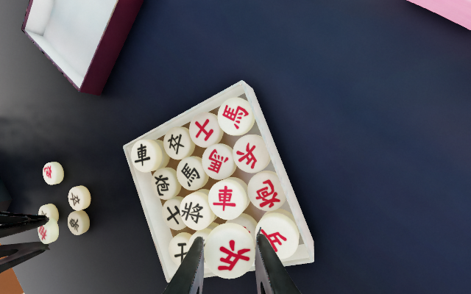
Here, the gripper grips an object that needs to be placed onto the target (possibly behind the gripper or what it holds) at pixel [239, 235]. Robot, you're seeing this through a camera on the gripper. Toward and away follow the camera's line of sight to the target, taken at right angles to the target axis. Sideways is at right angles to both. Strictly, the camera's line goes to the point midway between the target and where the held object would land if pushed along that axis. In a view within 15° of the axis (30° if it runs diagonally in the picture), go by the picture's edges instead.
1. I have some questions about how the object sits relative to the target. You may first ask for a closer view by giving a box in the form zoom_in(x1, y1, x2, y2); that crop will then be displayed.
zoom_in(200, 170, 320, 290)
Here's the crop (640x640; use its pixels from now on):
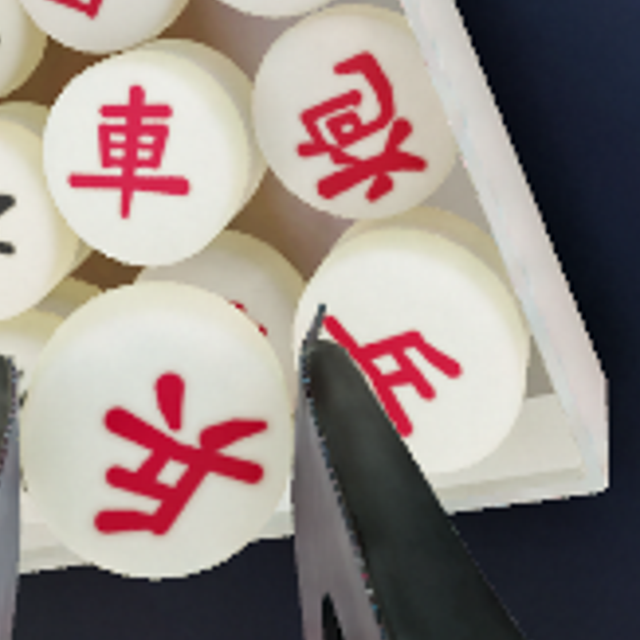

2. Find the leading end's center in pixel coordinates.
(157, 400)

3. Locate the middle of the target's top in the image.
(209, 348)

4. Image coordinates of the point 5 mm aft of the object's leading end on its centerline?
(157, 428)

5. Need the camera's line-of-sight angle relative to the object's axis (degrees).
29°

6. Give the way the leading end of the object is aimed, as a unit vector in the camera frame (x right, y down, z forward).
[-0.02, -0.04, 1.00]

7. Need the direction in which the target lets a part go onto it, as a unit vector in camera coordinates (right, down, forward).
[0.36, -0.05, 0.93]

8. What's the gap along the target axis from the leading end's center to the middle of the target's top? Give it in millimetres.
29 mm

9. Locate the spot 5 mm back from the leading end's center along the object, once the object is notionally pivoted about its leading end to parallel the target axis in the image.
(138, 427)

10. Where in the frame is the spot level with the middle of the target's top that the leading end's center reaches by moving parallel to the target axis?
(246, 281)

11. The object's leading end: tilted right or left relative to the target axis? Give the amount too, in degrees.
Left, 18°

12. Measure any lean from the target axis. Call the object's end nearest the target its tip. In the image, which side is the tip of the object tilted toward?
Left

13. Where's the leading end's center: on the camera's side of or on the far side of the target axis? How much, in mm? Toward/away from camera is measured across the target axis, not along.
Camera's side, 11 mm

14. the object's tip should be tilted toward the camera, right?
yes
